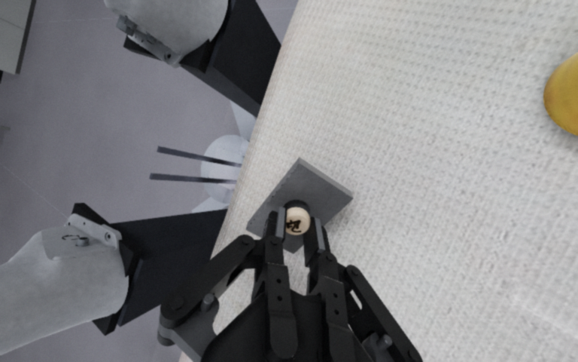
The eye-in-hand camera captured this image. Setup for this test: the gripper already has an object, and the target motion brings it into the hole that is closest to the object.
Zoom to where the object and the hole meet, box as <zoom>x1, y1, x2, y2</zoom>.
<zoom>250, 160, 350, 260</zoom>
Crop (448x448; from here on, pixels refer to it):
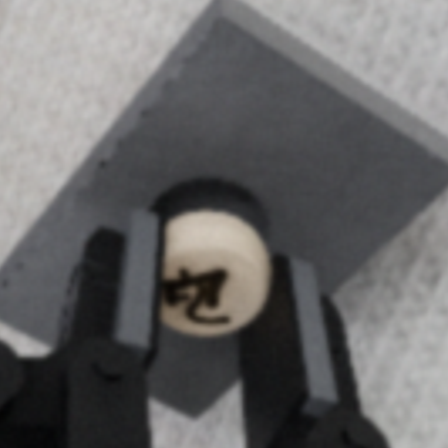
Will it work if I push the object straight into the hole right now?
No. Move the object 2.6 mm away from the camera. Then slide it straight in.
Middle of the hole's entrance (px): (208, 228)
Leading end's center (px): (205, 255)
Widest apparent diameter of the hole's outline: 123 px
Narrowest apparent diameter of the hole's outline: 96 px
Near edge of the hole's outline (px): (209, 178)
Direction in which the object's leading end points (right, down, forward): [0.02, -0.50, 0.86]
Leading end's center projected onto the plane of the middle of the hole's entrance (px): (206, 218)
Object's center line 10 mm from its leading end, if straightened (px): (204, 289)
